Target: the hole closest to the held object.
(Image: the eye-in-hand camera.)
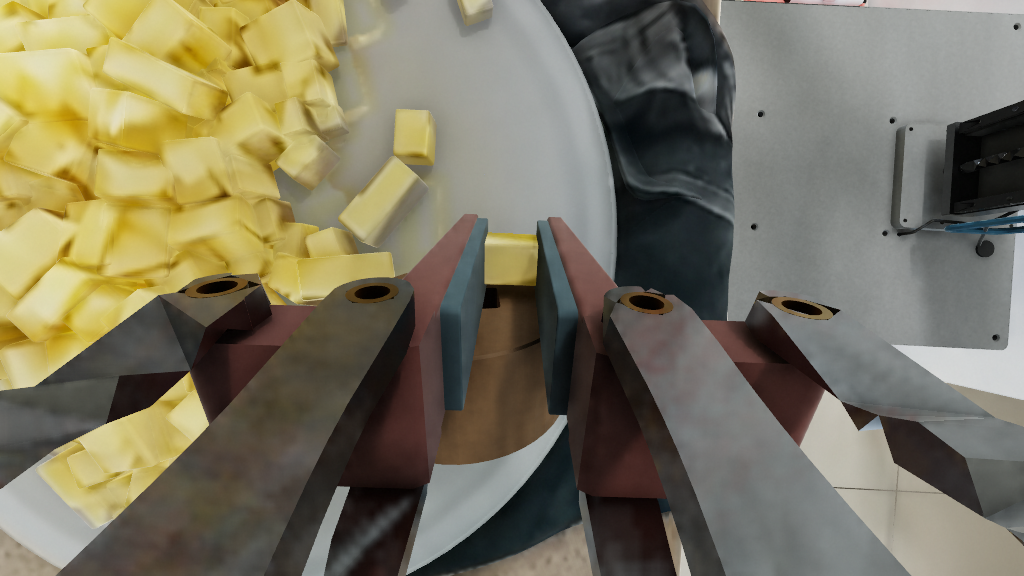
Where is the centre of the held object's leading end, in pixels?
(506, 277)
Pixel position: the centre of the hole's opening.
(462, 298)
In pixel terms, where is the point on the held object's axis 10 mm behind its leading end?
(509, 244)
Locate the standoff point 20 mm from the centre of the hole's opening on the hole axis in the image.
(458, 231)
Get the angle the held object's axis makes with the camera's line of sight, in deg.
70 degrees
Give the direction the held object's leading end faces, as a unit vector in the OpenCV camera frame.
[-0.08, 0.93, 0.37]
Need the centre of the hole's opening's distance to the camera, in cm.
10.9 cm
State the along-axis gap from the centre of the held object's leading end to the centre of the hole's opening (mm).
5.2 mm
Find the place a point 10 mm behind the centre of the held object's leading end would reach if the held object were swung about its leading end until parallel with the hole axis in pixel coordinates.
(506, 244)
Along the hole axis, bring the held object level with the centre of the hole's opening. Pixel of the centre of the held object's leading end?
(507, 294)
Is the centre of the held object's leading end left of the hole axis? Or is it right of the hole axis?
Right
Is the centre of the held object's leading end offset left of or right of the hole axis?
Right
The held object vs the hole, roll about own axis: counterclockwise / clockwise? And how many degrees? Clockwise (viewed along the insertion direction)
0 degrees
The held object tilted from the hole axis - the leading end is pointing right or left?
Left
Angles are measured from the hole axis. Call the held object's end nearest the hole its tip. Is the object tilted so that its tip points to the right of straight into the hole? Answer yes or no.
no
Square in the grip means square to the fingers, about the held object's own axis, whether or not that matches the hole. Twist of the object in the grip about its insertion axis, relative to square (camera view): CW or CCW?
CCW
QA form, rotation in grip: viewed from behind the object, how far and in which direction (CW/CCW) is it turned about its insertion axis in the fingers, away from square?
7° CCW
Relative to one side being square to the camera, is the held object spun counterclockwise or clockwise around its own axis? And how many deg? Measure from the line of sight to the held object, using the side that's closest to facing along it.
Counterclockwise, 7 degrees
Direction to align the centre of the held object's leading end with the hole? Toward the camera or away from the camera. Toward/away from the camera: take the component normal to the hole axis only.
Toward
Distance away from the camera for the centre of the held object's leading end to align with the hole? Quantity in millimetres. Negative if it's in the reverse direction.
-2.2
